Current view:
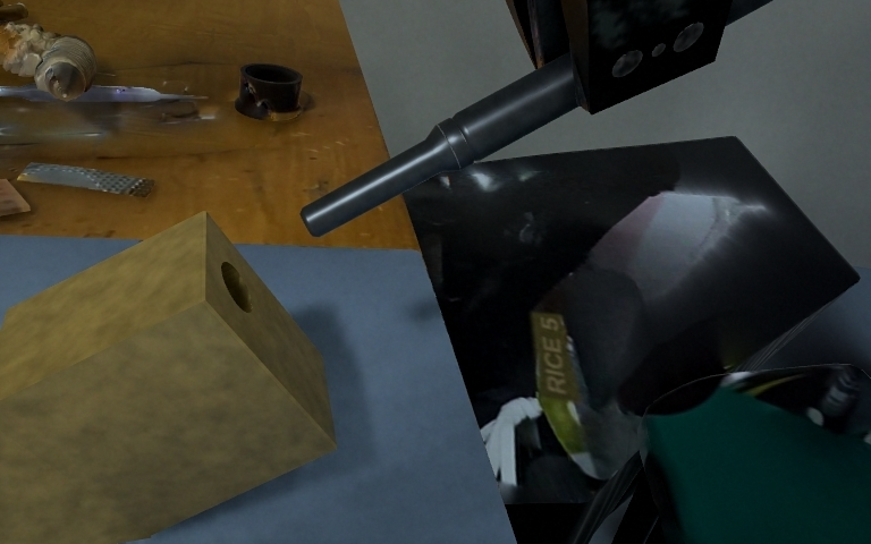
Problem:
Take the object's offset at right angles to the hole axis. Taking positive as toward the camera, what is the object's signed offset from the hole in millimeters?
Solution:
-1.9 mm
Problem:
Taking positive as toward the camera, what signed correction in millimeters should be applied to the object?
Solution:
+1.9 mm
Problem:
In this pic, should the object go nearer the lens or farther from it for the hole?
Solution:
Nearer
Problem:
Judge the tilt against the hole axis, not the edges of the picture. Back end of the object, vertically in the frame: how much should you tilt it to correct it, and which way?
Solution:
2°, down
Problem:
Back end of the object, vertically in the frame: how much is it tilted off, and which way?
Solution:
2°, up
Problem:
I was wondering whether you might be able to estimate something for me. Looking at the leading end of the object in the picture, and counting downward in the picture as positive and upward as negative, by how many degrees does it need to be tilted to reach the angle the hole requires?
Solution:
-2°
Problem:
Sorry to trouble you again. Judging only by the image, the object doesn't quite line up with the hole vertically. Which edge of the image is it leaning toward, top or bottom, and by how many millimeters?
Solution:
Top, 4.9 mm
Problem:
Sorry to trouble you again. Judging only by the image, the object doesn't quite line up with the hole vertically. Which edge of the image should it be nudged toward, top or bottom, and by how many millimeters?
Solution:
Bottom, 4.9 mm
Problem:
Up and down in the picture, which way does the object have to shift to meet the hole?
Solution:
Down
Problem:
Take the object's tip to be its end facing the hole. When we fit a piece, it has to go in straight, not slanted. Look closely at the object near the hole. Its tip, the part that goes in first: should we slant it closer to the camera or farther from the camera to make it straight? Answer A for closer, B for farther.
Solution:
B
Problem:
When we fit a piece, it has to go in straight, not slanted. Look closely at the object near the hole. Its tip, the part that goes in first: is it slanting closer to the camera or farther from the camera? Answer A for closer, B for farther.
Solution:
A
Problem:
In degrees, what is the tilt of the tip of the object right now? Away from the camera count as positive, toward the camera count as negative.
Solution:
-6°
